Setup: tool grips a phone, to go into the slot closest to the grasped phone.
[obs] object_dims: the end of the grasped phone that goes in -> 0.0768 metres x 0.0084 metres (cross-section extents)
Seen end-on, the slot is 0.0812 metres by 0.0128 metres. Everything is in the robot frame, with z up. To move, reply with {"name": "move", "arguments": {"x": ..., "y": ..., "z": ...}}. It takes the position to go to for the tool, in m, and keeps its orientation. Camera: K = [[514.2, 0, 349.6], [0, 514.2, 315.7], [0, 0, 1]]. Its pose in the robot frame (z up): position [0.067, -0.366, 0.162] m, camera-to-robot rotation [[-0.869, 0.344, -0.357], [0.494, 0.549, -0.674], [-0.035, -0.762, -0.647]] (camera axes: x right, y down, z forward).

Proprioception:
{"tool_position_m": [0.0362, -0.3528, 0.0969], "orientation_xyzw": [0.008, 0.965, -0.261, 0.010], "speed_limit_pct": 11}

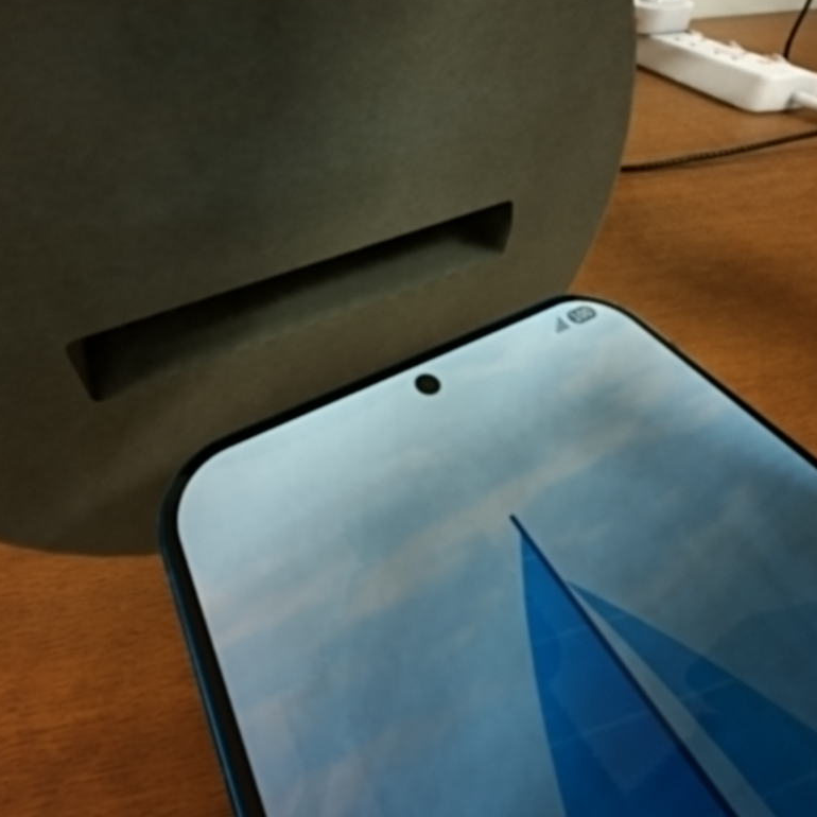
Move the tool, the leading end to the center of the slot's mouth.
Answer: {"name": "move", "arguments": {"x": 0.0386, "y": -0.3733, "z": 0.0996}}
